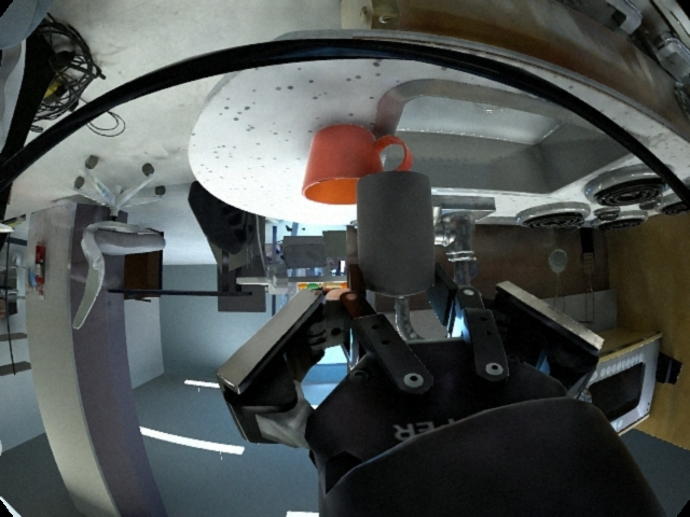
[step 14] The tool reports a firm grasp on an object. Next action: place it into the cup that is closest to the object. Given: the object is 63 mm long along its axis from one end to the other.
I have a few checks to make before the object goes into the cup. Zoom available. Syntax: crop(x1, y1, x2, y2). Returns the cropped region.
crop(230, 80, 540, 390)
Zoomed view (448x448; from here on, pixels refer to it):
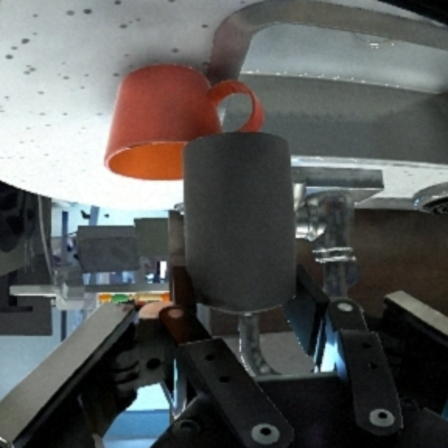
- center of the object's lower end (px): [235, 148]
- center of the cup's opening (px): [166, 164]
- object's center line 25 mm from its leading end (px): [239, 209]
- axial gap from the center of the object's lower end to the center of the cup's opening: 3 mm
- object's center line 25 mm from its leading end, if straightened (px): [239, 209]
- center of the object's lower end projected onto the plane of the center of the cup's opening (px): [235, 140]

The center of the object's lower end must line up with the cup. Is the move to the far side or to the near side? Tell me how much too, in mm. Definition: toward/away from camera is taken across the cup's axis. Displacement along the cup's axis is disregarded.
Can't tell exactly from this view: somewhere between 19 mm to the far side and 29 mm to the far side. A closer look or another angle would help.

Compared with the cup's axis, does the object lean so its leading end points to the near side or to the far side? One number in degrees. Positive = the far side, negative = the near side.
-4

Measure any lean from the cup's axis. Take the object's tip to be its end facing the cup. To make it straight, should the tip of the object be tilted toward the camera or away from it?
The tip should be tilted 4° away from the camera.

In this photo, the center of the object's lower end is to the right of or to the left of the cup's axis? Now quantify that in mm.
30 mm right

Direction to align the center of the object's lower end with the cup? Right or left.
left
